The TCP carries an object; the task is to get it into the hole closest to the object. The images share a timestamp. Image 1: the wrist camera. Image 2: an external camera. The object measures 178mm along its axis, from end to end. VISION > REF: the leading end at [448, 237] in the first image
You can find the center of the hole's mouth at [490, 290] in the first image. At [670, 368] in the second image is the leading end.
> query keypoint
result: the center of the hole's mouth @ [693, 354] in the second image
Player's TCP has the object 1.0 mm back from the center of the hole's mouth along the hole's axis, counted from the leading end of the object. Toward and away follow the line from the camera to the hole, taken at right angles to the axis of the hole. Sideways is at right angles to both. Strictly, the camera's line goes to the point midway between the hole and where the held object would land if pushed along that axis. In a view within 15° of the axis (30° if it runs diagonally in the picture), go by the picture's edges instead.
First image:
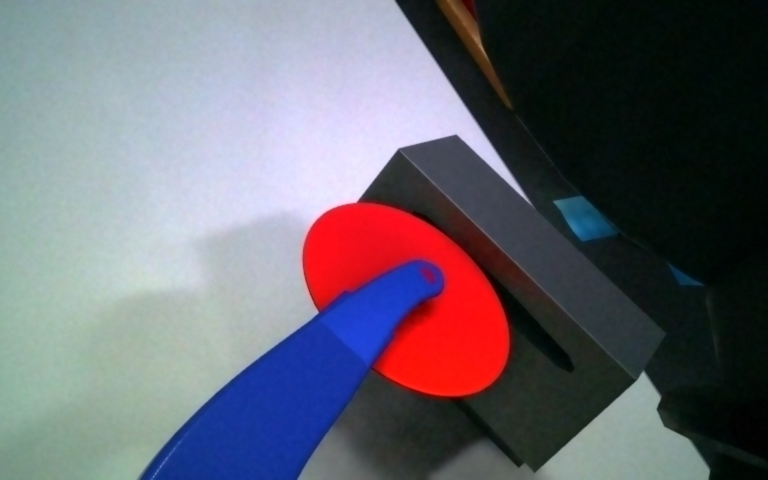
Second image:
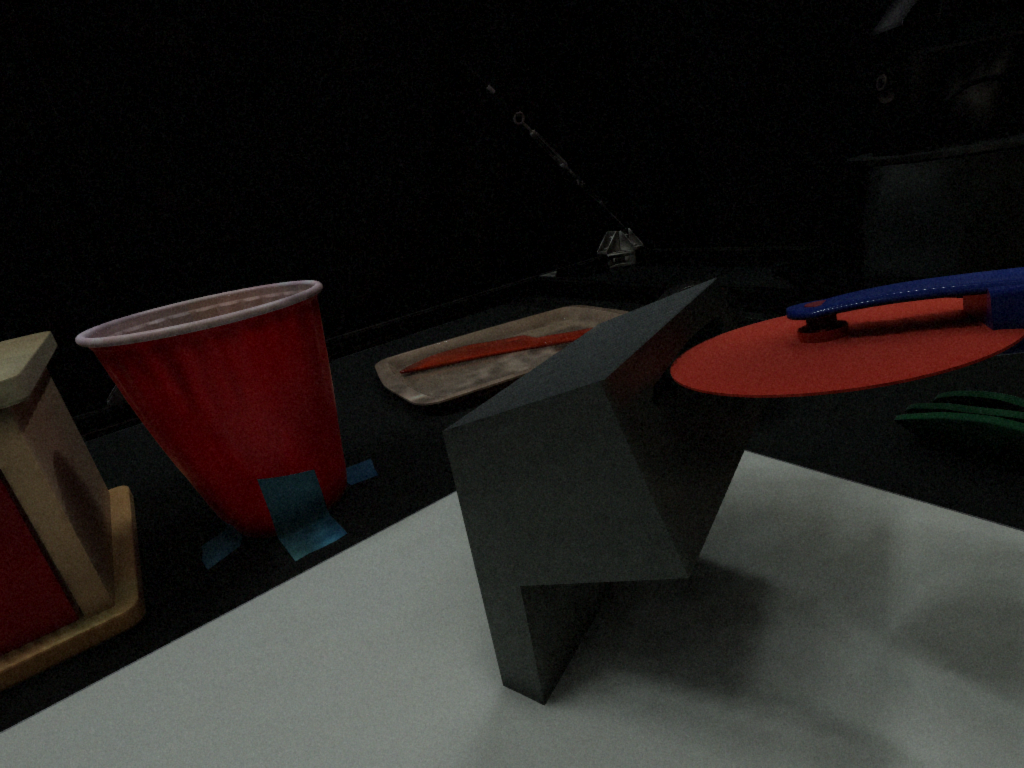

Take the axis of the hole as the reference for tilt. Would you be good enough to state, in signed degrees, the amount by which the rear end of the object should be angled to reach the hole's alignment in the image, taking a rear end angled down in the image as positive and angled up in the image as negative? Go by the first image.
-15.8°

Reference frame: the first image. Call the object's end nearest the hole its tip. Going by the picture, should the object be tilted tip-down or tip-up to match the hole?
tip-down

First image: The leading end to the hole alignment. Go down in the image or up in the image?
down

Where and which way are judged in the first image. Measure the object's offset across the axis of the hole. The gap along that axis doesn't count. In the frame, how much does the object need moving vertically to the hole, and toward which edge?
18.6 mm, toward the bottom edge

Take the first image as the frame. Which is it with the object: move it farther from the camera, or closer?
Move it closer to the camera, 2.6 mm.
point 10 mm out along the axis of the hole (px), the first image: [478, 298]
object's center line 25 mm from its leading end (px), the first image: [417, 283]
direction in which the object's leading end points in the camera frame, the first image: [0.38, -0.47, 0.80]
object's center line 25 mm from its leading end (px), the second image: [794, 347]
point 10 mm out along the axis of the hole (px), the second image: [732, 341]
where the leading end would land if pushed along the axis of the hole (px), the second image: [666, 369]
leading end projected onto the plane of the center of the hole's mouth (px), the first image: [449, 237]

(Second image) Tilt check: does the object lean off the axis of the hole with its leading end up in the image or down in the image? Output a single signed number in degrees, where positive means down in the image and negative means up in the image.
-7.8

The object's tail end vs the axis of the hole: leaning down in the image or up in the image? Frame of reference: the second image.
down

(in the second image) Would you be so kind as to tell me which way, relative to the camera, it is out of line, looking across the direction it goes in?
Toward the camera

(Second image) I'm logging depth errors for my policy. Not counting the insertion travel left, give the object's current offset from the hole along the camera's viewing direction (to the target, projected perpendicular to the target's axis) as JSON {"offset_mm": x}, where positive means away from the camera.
{"offset_mm": -18.8}
